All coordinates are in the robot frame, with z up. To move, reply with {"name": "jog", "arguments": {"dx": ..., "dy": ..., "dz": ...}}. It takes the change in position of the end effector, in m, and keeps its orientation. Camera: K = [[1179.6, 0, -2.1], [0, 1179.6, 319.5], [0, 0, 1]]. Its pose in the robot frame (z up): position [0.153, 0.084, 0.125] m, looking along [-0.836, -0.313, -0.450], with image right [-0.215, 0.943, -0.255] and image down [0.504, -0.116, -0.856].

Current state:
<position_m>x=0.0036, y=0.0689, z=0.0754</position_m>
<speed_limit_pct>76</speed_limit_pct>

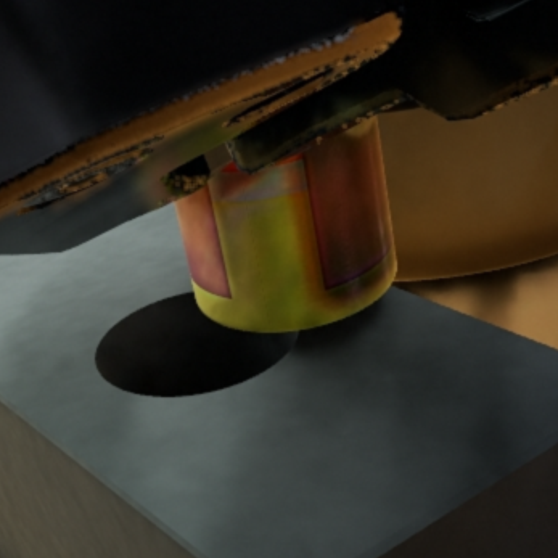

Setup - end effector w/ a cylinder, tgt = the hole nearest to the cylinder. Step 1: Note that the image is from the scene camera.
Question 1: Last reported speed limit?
76%
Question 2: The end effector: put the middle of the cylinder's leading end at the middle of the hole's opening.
{"name": "jog", "arguments": {"dx": 0.0074, "dy": -0.0135, "dz": -0.0025}}
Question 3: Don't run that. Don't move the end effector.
{"name": "jog", "arguments": {"dx": 0.0000, "dy": 0.0000, "dz": 0.0000}}
